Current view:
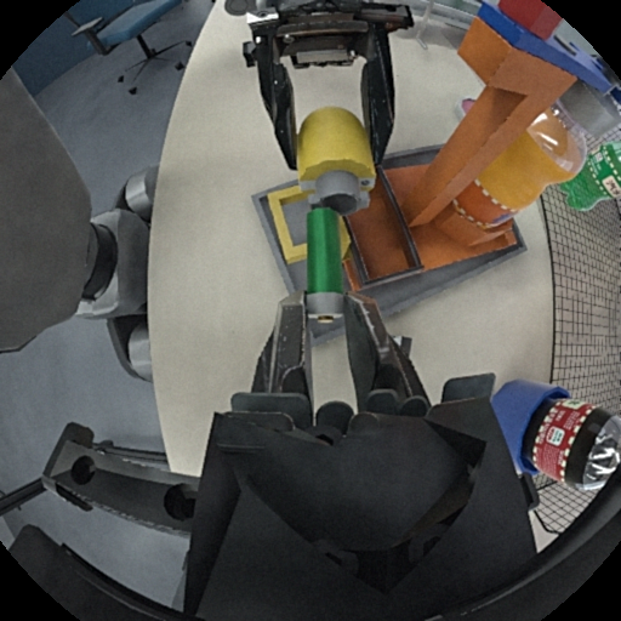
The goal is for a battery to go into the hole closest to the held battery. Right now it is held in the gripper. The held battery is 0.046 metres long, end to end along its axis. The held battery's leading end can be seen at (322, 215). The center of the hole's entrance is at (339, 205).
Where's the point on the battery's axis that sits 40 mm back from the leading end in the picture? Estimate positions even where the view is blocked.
(325, 306)

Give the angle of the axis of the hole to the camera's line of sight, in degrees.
58.5 degrees

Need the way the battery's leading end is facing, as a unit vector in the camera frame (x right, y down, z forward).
[-0.02, -0.99, 0.14]

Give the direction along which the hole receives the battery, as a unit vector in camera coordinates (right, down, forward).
[-0.03, -0.99, 0.16]

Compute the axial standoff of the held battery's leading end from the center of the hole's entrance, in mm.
3.0 mm

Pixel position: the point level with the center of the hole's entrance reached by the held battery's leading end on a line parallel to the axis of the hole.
(322, 209)

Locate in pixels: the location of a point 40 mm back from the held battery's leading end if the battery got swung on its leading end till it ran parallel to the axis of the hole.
(327, 305)

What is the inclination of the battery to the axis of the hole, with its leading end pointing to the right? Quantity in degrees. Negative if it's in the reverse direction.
1.2

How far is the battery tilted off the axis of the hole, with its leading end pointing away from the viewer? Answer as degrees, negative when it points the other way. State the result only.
-1.0

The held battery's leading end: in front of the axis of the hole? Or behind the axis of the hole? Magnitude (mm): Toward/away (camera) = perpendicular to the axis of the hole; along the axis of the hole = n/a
Behind, 2.5 mm

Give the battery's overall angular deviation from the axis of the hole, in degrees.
1.6 degrees
